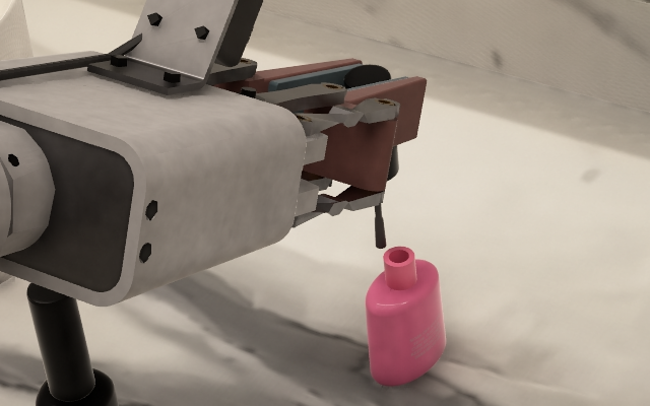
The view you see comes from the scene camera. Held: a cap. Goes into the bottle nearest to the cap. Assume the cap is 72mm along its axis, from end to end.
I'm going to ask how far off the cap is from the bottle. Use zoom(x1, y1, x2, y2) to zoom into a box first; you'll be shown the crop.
zoom(340, 190, 450, 300)
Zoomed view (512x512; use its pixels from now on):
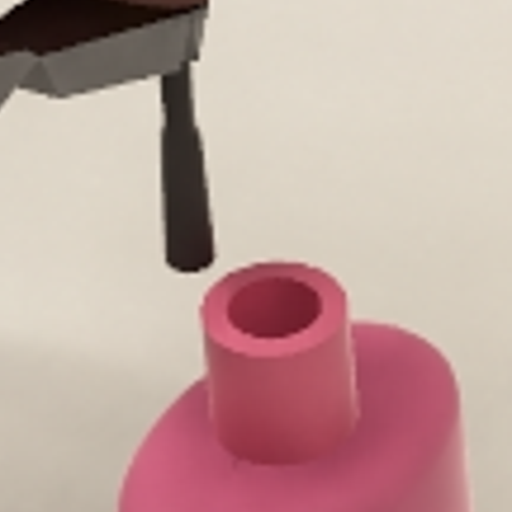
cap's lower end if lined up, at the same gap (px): [273, 299]
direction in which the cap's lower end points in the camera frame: [0.08, 0.79, 0.61]
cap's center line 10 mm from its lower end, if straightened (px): [179, 155]
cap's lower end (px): [190, 256]

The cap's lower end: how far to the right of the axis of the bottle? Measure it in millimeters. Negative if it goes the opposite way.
-5.9

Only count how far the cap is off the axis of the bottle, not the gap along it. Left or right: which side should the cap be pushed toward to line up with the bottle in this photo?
right

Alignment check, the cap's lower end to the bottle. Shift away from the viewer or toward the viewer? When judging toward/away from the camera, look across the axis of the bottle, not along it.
toward
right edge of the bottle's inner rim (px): [322, 303]
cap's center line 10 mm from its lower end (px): [182, 154]
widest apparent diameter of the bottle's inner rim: 95 px
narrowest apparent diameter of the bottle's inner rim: 60 px
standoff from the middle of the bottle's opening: 0.8 mm
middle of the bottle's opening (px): [274, 308]
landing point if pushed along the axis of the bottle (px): [191, 265]
